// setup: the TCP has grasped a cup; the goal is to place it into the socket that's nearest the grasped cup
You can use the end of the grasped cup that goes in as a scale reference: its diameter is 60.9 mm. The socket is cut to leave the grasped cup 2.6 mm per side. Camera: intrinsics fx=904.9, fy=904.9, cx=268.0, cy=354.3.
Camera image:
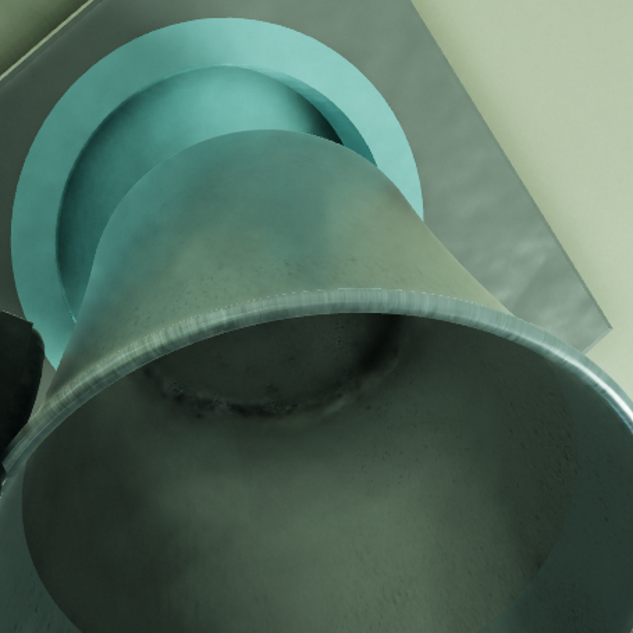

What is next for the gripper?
Swing the cup's back end 12° right and 14° up in the image, pivoting on its leading end. Move the cup 2.0 mm left and 5.4 mm up in the image. Then push it straight in.
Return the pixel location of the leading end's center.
(260, 284)
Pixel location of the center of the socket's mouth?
(231, 244)
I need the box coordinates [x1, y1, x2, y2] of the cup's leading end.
[101, 130, 414, 413]
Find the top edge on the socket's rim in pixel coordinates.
(229, 63)
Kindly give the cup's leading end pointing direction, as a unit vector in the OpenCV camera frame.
[-0.10, -0.52, 0.85]
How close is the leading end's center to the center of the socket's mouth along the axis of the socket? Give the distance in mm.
11.8 mm
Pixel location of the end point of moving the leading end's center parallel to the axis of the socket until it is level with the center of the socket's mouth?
(242, 271)
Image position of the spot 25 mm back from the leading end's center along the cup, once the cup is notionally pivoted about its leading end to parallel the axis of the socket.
(308, 318)
